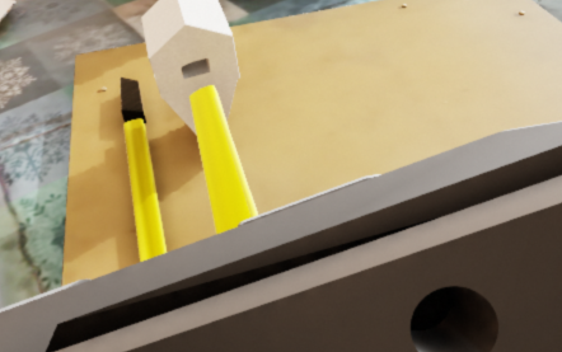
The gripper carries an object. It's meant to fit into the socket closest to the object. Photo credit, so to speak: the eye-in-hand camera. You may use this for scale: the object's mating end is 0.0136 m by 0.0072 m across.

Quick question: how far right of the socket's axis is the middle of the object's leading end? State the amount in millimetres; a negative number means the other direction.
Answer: -0.2
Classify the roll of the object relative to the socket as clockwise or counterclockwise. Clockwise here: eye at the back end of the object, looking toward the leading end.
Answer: counterclockwise
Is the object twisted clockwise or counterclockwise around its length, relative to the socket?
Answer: counterclockwise
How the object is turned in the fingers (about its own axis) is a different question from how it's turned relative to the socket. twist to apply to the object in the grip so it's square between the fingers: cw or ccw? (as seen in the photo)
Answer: cw
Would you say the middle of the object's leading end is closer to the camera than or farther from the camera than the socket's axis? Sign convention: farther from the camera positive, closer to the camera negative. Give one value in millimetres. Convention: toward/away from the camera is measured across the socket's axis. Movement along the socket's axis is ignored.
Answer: 0.9
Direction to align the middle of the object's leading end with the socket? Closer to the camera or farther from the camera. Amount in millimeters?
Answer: 0.9 mm closer
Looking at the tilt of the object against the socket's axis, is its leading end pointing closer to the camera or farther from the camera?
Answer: farther
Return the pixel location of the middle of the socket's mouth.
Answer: (196, 68)
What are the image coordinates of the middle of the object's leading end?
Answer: (203, 94)
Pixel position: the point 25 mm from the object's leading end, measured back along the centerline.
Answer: (209, 119)
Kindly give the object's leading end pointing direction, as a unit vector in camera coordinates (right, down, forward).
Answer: [-0.12, -0.60, 0.79]
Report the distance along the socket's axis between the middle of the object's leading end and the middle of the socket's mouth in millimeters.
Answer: 22.3 mm
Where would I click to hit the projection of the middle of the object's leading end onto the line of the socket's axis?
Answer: (203, 93)
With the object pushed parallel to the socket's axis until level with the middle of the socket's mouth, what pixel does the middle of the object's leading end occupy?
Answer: (196, 70)
